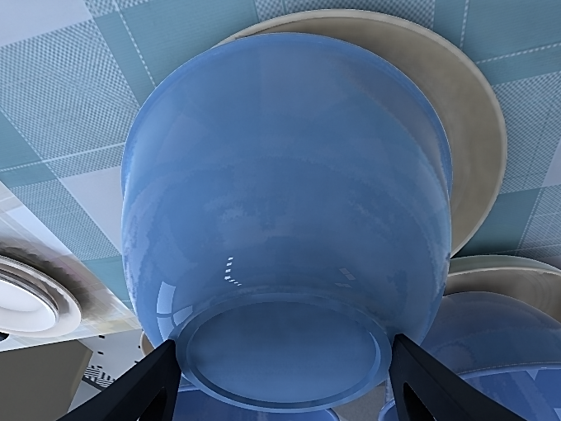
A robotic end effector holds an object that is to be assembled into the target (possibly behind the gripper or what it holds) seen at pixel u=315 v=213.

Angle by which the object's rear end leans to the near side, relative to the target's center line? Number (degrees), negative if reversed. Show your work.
If it were straight, the object would be seen about 41° from end-on
It's seen about 35° from end-on
Its rear end leans 41 - 35 = 6° to the near side, so its leading end points to the far side
Answer: +6
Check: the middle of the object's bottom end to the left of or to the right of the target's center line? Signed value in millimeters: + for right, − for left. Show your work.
Leading end at x=283, y=215, target at x=315, y=213
Gap along the axis ≈ 11.7 mm
Pushed straight in, it lands at x=283, y=202
Its miss has a component of 31.1 px left
Scale that way ≈ 1.74 px/mm
Offset = 31.1 / 1.74 = 17.9 mm
Answer: -17.9
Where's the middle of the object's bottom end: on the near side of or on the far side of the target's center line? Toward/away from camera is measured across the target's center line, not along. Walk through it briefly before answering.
Leading end at x=283, y=215, target at x=315, y=213
Gap along the axis ≈ 11.7 mm
Pushed straight in, it lands at x=283, y=202
Its miss has a component of 13.0 px to the near side
Scale that way ≈ 1.34 px/mm
Offset = 13.0 / 1.34 = 9.7 mm
Answer: Near side
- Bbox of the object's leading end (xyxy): [123, 33, 450, 315]
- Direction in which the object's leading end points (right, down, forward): [0.03, -0.62, 0.78]
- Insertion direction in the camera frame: [0.03, -0.71, 0.71]
